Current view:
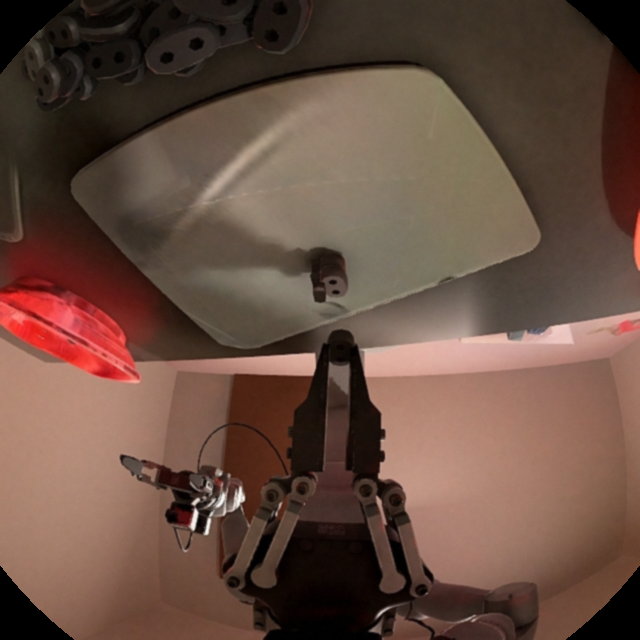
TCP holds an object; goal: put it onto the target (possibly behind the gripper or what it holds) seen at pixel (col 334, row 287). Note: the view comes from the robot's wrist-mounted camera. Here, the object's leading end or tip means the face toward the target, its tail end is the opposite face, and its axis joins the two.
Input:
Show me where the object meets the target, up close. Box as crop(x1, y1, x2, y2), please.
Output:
crop(250, 250, 390, 390)
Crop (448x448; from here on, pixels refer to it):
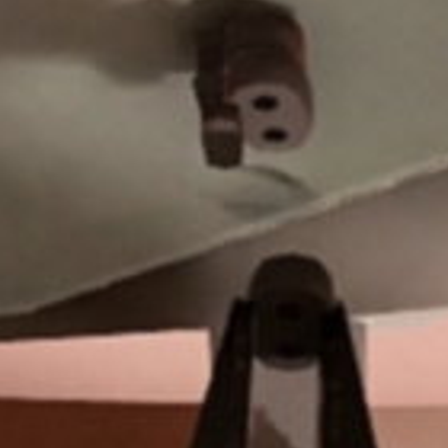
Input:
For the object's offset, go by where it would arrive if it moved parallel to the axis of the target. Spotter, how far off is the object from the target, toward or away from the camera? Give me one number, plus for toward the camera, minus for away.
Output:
-12 mm
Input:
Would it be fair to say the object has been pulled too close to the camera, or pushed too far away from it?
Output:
pushed
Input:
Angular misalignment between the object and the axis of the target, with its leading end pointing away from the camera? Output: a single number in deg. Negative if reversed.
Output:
20
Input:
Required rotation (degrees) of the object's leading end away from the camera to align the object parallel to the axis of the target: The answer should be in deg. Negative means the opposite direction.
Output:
-20
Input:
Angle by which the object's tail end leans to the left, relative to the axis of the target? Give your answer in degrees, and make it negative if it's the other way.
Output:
1
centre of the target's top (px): (270,119)
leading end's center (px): (290,297)
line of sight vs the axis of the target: 55 degrees
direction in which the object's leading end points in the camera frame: [0.07, -0.67, 0.74]
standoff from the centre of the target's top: 25 mm
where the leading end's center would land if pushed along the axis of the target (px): (290,160)
